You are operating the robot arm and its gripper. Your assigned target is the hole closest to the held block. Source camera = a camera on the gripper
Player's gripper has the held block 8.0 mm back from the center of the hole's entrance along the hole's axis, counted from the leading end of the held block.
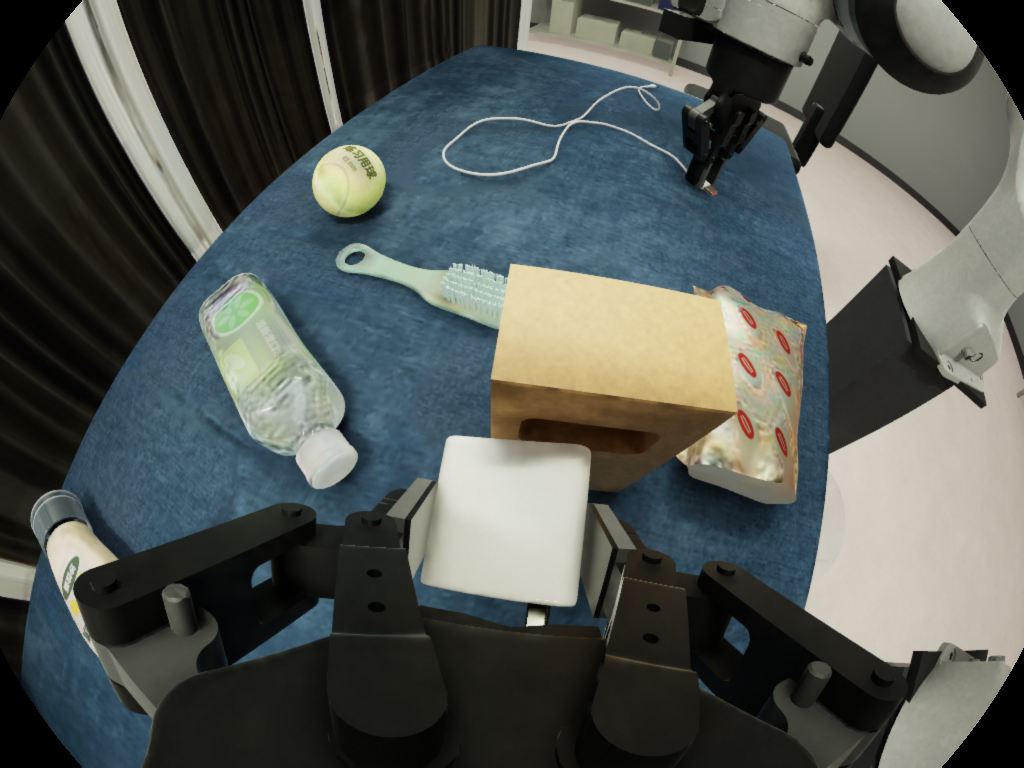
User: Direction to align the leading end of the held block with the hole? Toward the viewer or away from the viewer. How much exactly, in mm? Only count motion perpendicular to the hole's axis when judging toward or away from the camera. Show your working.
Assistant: Leading end at (520, 451), hole at (587, 438)
Gap along the axis ≈ 8.0 mm
Pushed straight in, it lands at (522, 430)
Its miss has a component of 2.9 px toward the viewer
Scale that way ≈ 0.9 px/mm
Offset = 2.9 / 0.9 = 3.2 mm
Final answer: 3.2 mm away
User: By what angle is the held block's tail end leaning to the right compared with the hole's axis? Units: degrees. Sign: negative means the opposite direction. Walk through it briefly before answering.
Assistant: Leading end at (520, 451)
50 mm back along its center line: (500, 593)
If it were straight, that would be at (501, 593)
The difference has a component of 1.6 px to the left
At about 3.05 px/mm, that's 1.6 / 3.05 = 0.5 mm
Its tail end leans asin(0.5 / 50) = 1° that way, so its leading end points to the right
Final answer: -1
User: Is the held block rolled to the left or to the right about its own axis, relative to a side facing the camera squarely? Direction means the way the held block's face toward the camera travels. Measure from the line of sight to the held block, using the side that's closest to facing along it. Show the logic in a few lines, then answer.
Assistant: Across its leading end, its midline runs from (453, 445) to (590, 455)
Square to the camera, that would run from (450, 441) to (589, 459)
So it's rolled about 11° to the left
Final answer: left
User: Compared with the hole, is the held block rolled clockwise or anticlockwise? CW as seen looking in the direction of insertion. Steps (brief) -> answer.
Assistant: Across its leading end, its midline runs from (453, 445) to (590, 455)
Matched to the hole, that would run from (450, 440) to (588, 460)
So it's rolled about 13° anticlockwise
Final answer: anticlockwise
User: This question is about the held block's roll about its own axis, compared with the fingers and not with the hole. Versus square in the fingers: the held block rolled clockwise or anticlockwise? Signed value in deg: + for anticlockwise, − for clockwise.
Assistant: 14
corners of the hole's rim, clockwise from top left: (522, 416), (666, 434), (639, 455), (516, 441)
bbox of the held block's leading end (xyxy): [441, 433, 591, 465]
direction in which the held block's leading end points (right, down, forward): [0.13, -0.89, 0.43]
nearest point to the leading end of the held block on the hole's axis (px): (586, 459)
